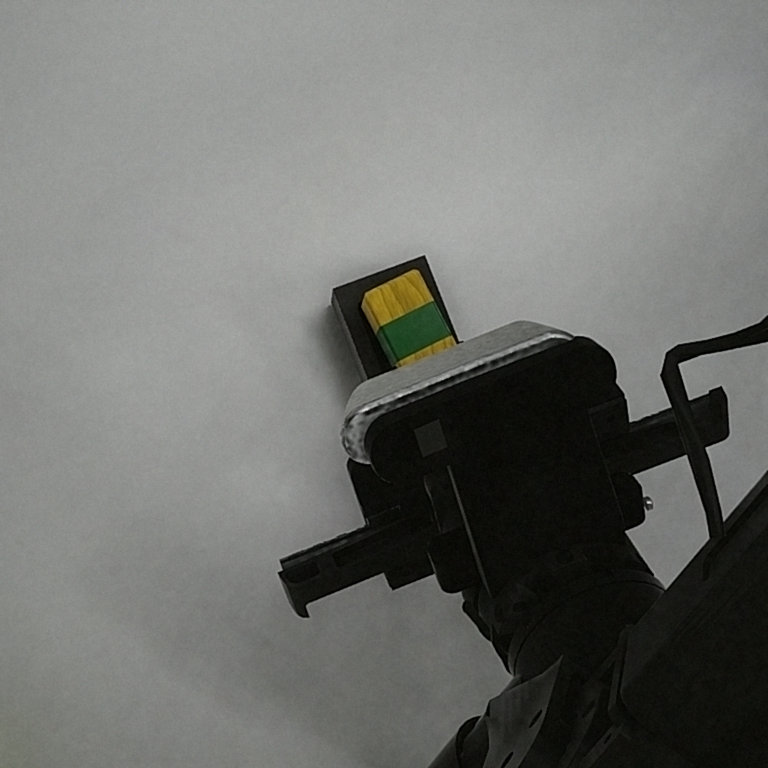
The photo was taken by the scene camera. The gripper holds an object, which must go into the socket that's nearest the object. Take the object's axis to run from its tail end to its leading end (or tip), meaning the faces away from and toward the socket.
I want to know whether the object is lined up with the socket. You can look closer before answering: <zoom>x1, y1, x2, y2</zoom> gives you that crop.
<zoom>300, 240, 520, 460</zoom>
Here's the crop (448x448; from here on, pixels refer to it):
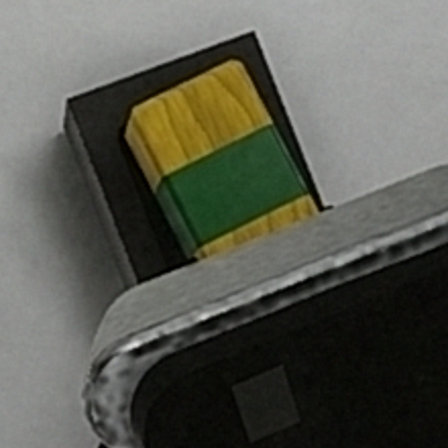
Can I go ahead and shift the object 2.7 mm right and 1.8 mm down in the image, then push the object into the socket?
No. That move goes the wrong way. Turn the object 6° clockwise, as seen from its tail end. Move the object 2.7 mm left and 1.8 mm down in the image. Then slide it straight in.
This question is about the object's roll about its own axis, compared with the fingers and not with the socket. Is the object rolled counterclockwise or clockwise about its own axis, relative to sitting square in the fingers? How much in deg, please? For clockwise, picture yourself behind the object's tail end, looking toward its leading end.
counterclockwise, 6°
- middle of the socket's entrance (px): [212, 212]
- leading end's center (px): [225, 202]
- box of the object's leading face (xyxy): [120, 78, 330, 329]
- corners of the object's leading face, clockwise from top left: [120, 130], [228, 78], [330, 275], [222, 329]
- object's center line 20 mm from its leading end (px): [235, 186]
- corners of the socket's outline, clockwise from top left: [112, 129], [229, 86], [311, 295], [194, 340]
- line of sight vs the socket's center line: 10°
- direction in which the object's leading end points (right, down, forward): [-0.08, 0.13, 0.99]
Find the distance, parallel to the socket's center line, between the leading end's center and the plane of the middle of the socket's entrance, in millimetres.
Hard to tell when looking along the axis: roughly 0 to 43 mm. A look from the side would settle it.
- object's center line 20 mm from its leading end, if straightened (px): [233, 186]
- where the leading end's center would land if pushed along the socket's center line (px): [224, 203]
